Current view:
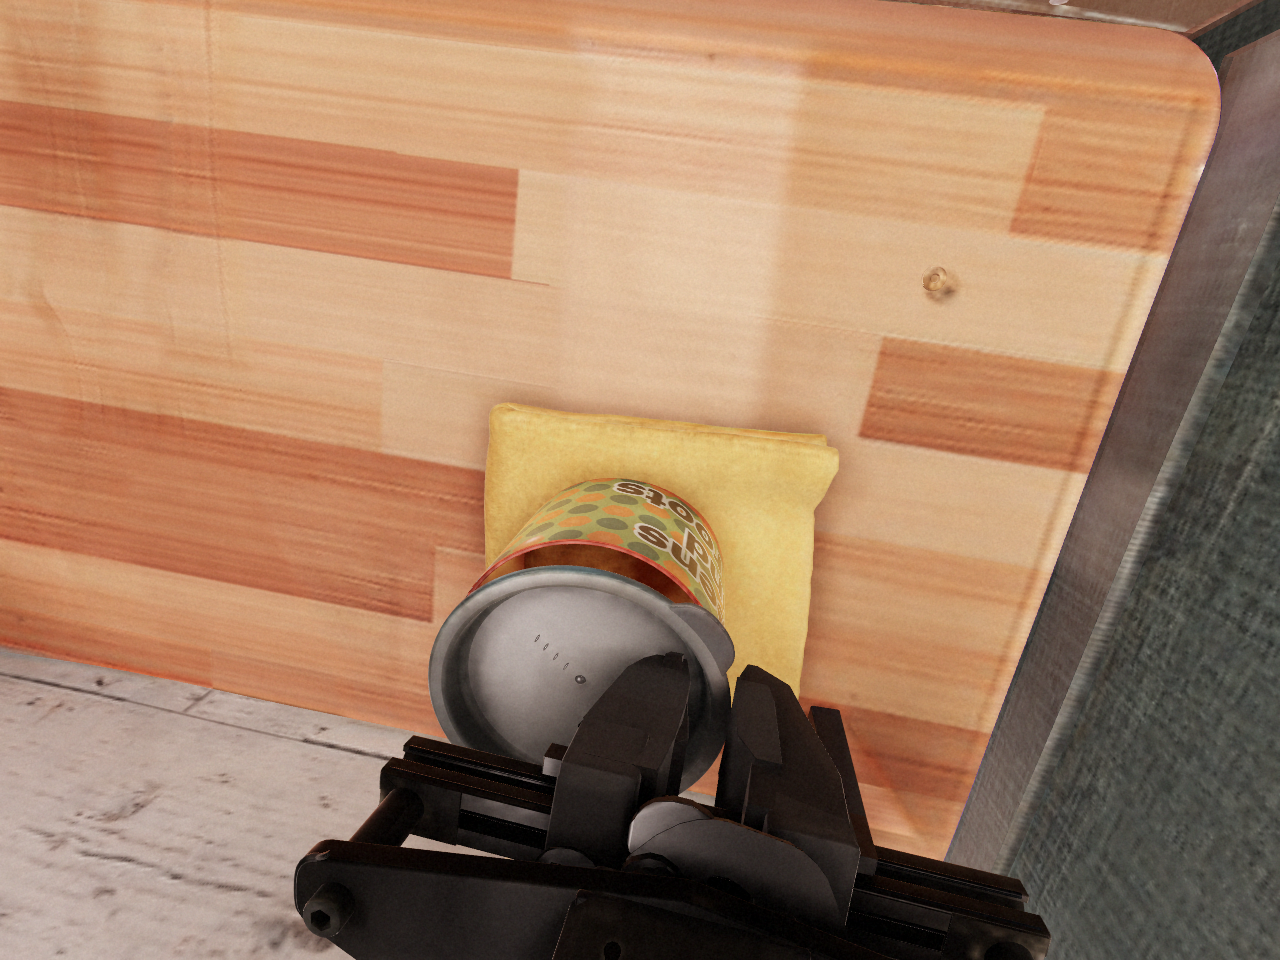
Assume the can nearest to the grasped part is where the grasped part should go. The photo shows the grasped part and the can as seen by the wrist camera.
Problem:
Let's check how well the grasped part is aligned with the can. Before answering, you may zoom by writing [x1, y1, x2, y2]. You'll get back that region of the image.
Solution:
[430, 510, 850, 930]
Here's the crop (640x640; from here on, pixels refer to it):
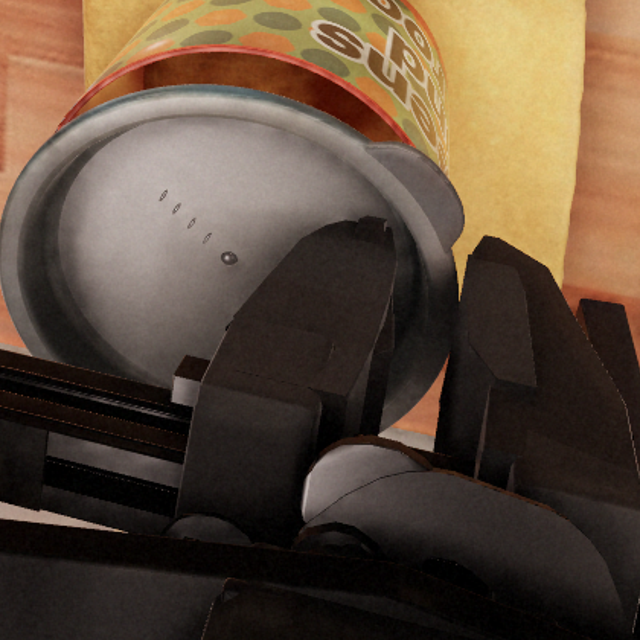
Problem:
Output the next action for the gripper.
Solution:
Swing the grasped part's tail end 3° left and 5° closer to the camera, pivoting on its leading end. Move the grasped part 1.6 mm closer to the camera. Then push it straight in.
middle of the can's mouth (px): (235, 241)
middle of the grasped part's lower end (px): (231, 263)
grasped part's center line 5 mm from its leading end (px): (224, 287)
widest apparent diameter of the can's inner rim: 409 px
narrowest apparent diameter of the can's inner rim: 348 px
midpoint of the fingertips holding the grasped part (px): (420, 305)
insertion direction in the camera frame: [0.13, -0.28, 0.95]
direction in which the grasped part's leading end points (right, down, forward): [0.11, -0.37, 0.92]
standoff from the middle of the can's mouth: 3.2 mm
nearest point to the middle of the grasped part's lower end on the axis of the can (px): (231, 254)
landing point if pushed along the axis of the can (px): (236, 251)
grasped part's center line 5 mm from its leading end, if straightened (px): (223, 284)
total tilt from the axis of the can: 6°
